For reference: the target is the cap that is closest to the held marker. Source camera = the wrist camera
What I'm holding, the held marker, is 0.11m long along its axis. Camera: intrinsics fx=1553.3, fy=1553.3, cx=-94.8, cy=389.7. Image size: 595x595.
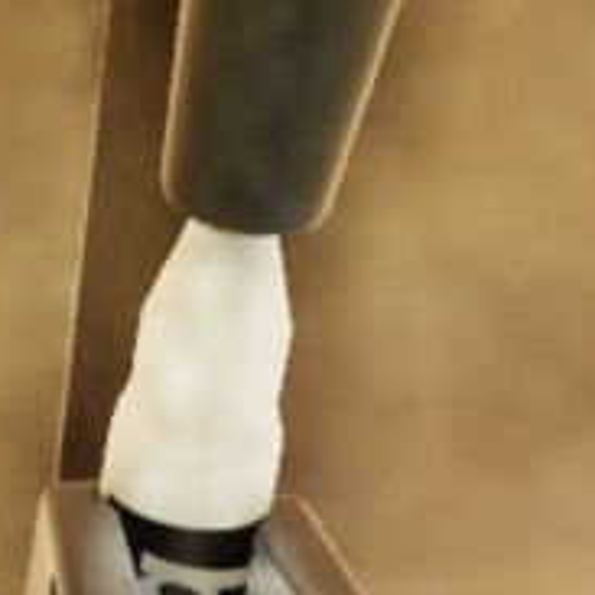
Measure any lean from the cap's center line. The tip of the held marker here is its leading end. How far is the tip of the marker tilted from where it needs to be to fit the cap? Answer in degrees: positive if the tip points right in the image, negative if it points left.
-2°
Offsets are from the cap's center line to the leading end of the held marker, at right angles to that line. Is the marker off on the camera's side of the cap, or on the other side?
the other side
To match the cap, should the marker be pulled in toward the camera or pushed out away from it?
Pulled in
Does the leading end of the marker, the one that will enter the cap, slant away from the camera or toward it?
away
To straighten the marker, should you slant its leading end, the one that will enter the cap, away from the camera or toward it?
toward
